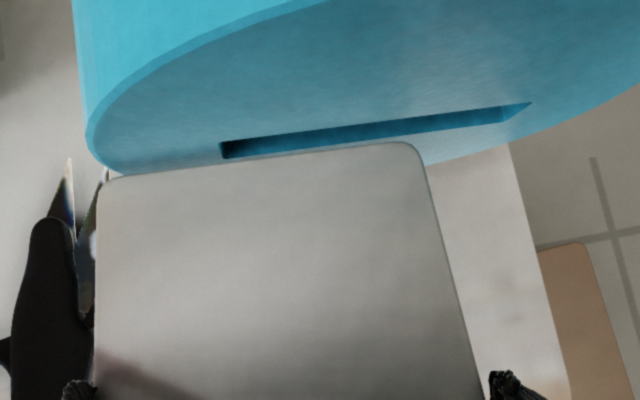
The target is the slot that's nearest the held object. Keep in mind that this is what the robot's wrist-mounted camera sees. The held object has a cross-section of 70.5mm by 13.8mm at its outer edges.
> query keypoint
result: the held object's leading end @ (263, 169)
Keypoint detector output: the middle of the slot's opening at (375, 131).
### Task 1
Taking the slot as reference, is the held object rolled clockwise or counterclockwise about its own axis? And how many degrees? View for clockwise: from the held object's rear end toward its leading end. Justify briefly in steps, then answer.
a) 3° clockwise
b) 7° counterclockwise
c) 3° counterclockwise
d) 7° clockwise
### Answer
Across its leading end, its midline runs from (113, 188) to (405, 151)
Matched to the slot, that would run from (111, 185) to (404, 154)
So it's rolled about 3° counterclockwise
=> c

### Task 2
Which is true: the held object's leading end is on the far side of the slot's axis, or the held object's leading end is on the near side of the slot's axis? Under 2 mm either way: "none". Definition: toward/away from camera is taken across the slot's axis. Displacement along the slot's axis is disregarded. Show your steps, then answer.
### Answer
Leading end at (263, 169), slot at (375, 131)
Gap along the axis ≈ 4.4 mm
Pushed straight in, it lands at (260, 151)
Its miss has a component of 0.1 px to the far side
Scale that way ≈ 1.14 px/mm
Offset = 0.1 / 1.14 = 0.1 mm
=> none

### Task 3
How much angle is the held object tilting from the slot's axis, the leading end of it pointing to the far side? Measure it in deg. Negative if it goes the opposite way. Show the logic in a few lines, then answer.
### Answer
If it were straight, the held object would be seen about 77° from end-on
It's seen about 64° from end-on
Its rear end leans 77 - 64 = 13° to the near side, so its leading end points to the far side
=> 13
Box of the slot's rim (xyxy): [217, 101, 535, 159]
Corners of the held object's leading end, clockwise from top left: (101, 175), (411, 136), (400, 164), (124, 200)
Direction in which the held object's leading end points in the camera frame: [-0.15, -0.91, 0.38]
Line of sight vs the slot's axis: 75°
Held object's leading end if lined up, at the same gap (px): (379, 149)
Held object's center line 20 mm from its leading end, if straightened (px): (276, 255)
